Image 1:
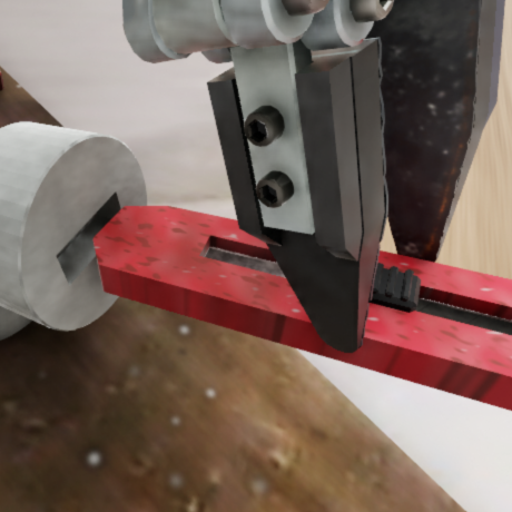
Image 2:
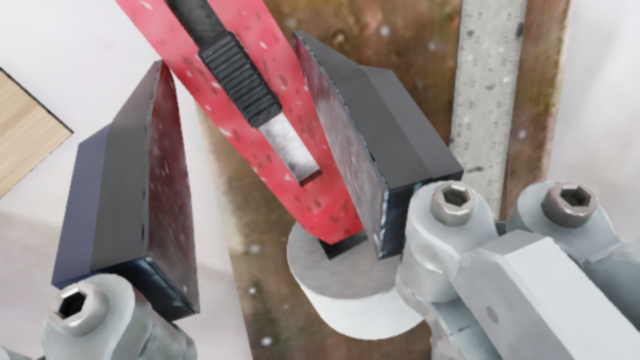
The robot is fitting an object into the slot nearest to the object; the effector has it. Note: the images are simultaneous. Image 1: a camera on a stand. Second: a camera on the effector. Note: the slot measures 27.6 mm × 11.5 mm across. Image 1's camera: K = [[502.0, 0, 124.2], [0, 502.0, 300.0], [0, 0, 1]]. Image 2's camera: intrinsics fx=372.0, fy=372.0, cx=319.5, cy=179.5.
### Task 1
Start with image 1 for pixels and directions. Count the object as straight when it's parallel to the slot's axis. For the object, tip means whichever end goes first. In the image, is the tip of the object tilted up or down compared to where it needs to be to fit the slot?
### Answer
down

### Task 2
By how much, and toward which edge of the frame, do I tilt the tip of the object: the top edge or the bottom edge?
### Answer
2° toward the top edge

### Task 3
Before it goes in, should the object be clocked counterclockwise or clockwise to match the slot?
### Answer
counterclockwise

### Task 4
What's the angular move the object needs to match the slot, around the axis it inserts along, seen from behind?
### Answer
4 degrees counterclockwise

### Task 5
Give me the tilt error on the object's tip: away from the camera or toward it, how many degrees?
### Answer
Toward the camera, 10°
